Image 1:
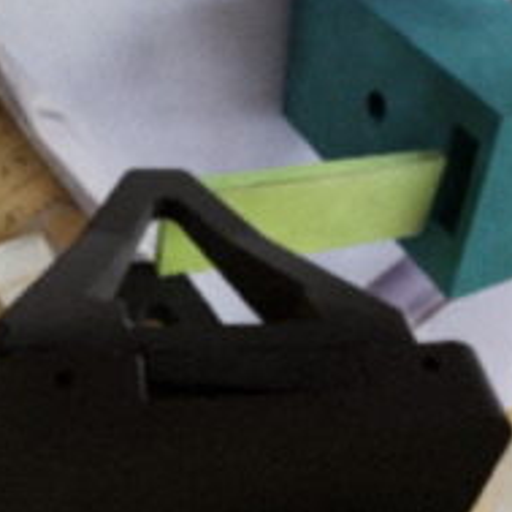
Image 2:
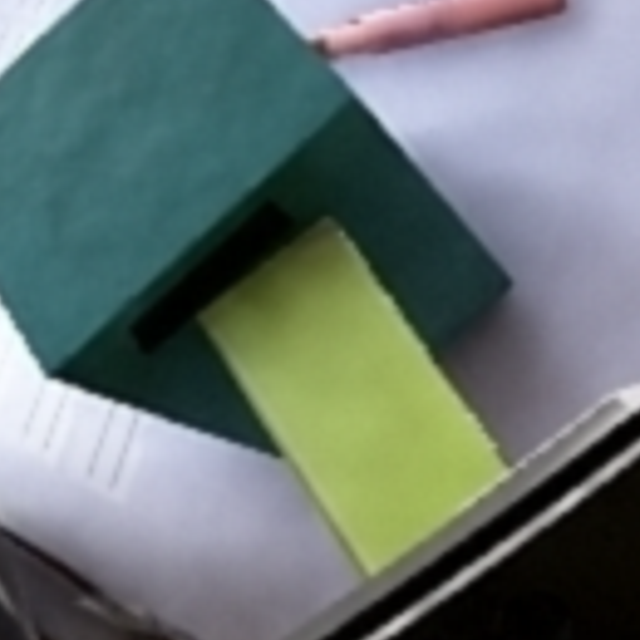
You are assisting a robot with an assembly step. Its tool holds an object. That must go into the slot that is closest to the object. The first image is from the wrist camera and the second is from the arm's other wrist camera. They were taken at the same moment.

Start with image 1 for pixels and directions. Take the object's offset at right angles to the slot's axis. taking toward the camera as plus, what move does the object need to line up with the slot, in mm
+9.5 mm
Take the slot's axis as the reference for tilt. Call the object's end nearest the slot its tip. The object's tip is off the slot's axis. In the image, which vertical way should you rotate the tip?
Up
